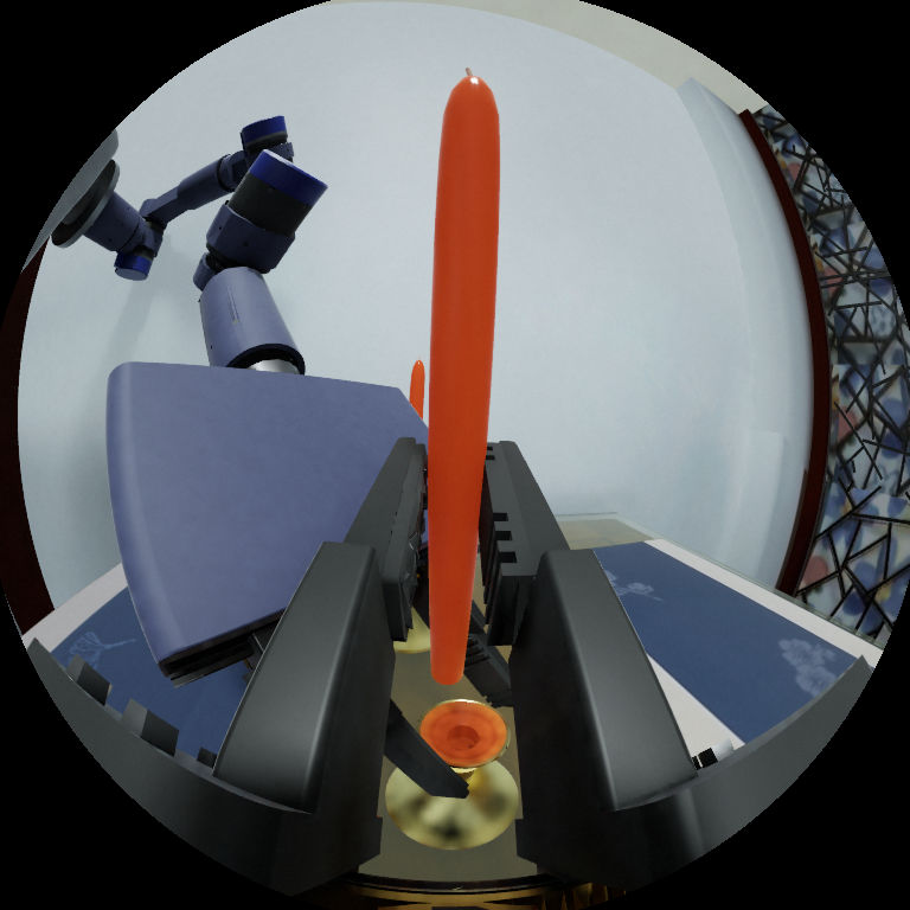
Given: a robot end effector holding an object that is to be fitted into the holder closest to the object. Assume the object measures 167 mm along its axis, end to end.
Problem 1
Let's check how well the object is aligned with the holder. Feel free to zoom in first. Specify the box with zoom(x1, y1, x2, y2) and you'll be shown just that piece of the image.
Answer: zoom(320, 590, 550, 820)
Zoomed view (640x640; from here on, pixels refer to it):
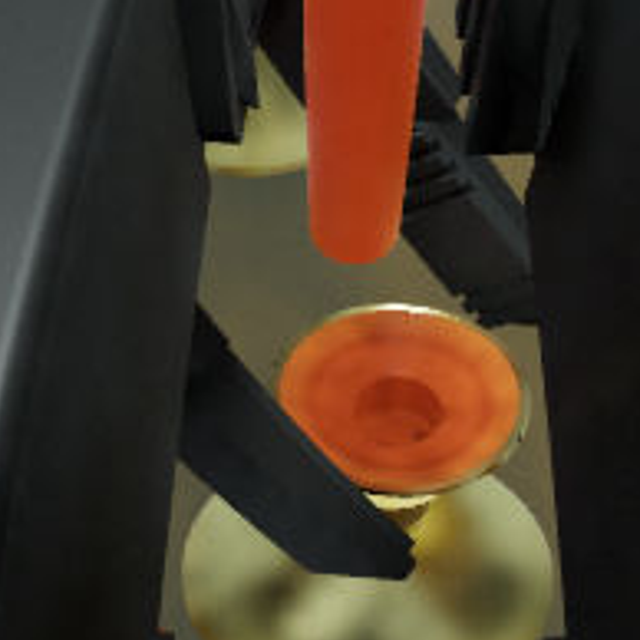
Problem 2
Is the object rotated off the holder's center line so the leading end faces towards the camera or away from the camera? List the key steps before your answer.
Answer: If it were straight, the object would be seen about 45° from end-on
It's seen about 27° from end-on
Its back end leans 45 - 27 = 18° towards the camera, so its leading end points away from the camera
So: Away
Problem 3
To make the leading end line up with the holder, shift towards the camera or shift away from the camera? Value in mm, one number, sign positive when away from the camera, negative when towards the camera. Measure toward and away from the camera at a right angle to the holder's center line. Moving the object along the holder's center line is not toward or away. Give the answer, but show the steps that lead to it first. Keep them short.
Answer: Leading end at [354, 229], holder at [400, 390]
Gap along the axis ≈ 20.8 mm
Pushed straight in, it lands at [346, 322]
Its miss has a component of 62.9 px away from the camera
Scale that way ≈ 5.23 px/mm
Offset = 62.9 / 5.23 = 12.0 mm
So: -12.0
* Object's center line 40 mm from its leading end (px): [362, 54]
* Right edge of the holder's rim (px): [515, 396]
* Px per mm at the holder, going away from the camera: 5.5
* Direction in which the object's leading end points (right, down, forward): [-0.04, 0.91, 0.42]
